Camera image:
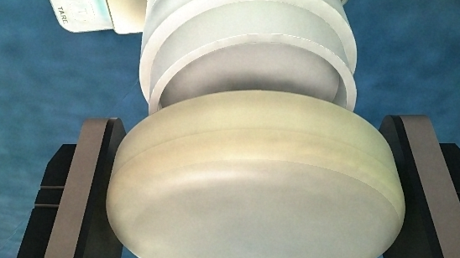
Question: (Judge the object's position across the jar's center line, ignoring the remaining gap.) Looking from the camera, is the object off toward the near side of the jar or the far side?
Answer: Far side
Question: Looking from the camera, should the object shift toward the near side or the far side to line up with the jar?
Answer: Near side
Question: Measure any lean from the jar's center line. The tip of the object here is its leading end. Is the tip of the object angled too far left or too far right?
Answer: Too far right
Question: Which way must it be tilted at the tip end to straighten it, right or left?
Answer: left
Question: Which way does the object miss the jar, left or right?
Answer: left
